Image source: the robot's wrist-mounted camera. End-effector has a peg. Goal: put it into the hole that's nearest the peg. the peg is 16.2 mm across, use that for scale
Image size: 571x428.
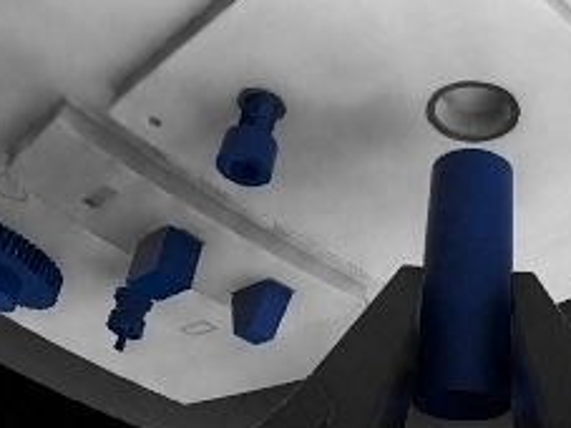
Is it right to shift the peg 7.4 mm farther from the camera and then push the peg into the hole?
Yes. It's already straight, so go ahead.

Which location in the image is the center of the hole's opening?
(473, 112)

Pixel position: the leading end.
(472, 171)

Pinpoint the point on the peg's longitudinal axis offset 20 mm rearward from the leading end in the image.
(468, 258)

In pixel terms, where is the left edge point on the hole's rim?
(434, 111)

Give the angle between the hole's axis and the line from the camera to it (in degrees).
49

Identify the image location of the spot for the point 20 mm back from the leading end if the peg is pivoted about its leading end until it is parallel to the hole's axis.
(469, 258)

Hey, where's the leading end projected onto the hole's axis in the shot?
(469, 192)

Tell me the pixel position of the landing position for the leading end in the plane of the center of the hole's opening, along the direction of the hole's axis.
(475, 90)
